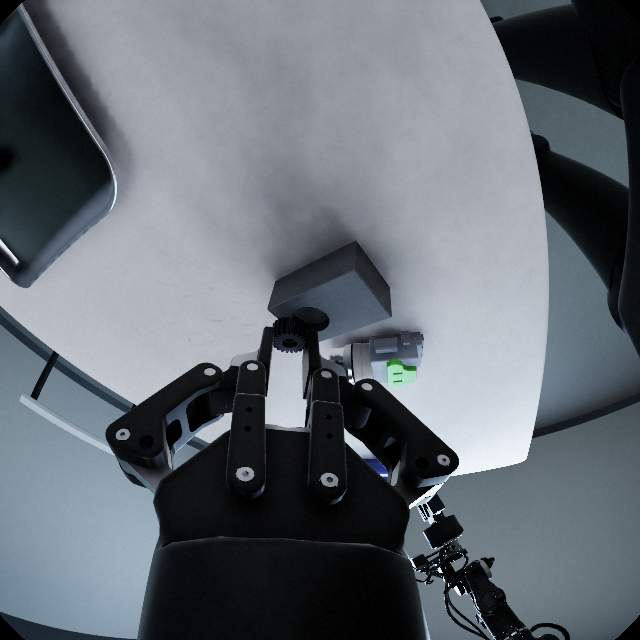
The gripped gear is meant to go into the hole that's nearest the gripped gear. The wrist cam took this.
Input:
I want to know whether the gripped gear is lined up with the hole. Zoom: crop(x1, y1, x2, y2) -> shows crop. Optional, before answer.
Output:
crop(240, 270, 350, 380)
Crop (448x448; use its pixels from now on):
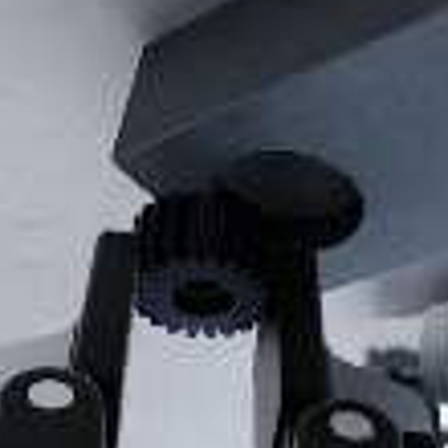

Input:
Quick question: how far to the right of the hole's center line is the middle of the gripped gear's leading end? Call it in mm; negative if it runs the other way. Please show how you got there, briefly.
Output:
Leading end at (206, 232), hole at (285, 204)
Gap along the axis ≈ 4.9 mm
Pushed straight in, it lands at (211, 206)
Its miss has a component of 72.4 px to the left
Scale that way ≈ 6.77 px/mm
Offset = 72.4 / 6.77 = 10.7 mm
Final answer: -10.7

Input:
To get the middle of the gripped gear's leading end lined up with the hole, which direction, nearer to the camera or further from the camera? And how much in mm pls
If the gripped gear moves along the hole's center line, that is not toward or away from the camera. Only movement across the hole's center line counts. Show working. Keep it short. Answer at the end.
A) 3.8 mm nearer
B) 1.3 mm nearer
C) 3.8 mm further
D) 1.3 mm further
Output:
Leading end at (206, 232), hole at (285, 204)
Gap along the axis ≈ 4.9 mm
Pushed straight in, it lands at (211, 206)
Its miss has a component of 16.1 px further from the camera
Scale that way ≈ 4.25 px/mm
Offset = 16.1 / 4.25 = 3.8 mm
Final answer: A

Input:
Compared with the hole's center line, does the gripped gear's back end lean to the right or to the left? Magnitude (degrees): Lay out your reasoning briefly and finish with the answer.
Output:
Leading end at (206, 232)
10 mm back along its center line: (201, 288)
If it were straight, that would be at (194, 287)
The difference has a component of 7.0 px to the right
At about 7.06 px/mm, that's 7.0 / 7.06 = 1.0 mm
Its back end leans asin(1.0 / 10) = 6° that way, so its leading end points to the left
Final answer: right, 6°
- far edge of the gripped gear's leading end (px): (199, 275)
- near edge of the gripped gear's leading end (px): (213, 185)
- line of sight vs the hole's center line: 51°
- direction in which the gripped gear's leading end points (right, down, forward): [0.01, -0.78, 0.63]
